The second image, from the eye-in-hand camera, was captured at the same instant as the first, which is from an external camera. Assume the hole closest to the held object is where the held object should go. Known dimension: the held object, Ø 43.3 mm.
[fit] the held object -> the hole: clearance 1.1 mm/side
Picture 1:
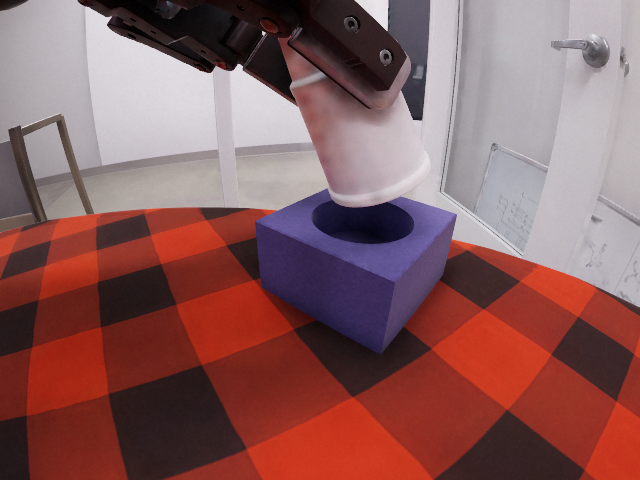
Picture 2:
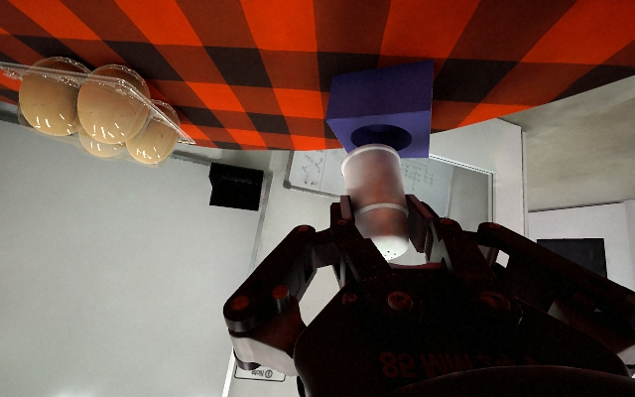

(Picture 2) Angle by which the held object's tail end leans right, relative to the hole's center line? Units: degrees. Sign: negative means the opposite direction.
12.1
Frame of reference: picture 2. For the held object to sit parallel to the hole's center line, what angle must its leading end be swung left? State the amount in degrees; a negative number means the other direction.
-12.1
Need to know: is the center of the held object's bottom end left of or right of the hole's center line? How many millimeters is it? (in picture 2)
left, 5.5 mm
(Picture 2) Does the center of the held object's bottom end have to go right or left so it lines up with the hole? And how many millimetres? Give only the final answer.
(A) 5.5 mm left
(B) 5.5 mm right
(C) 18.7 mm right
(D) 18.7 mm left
B
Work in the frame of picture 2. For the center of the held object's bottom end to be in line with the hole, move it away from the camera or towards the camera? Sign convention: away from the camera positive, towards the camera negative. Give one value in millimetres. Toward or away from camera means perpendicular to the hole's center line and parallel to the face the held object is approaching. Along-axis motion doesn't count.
-2.6
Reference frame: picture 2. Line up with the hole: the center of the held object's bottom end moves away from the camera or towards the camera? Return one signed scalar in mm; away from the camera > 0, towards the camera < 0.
-2.6
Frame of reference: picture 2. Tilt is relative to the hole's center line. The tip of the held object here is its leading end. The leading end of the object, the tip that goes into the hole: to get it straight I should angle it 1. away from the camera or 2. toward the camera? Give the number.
2
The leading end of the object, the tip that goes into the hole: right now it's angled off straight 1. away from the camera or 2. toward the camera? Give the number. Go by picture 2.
1
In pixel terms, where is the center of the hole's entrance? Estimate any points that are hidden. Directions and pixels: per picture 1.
[362, 217]
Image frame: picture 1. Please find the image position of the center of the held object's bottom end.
[380, 178]
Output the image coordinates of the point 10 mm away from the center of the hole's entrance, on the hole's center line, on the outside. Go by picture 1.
[364, 196]
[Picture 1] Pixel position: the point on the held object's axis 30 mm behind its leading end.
[353, 110]
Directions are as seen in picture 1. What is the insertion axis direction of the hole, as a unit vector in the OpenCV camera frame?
[-0.01, 0.87, 0.50]
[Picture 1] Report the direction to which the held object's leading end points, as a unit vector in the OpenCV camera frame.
[0.40, 0.76, 0.51]
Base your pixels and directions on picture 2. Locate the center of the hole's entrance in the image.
[380, 140]
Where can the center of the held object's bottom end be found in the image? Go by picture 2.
[370, 164]
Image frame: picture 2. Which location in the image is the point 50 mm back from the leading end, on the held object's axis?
[379, 221]
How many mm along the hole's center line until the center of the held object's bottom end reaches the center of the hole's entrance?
19.4 mm
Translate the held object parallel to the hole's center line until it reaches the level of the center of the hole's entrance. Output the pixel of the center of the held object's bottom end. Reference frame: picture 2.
[372, 141]
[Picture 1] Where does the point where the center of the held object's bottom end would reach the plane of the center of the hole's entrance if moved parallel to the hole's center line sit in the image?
[376, 220]
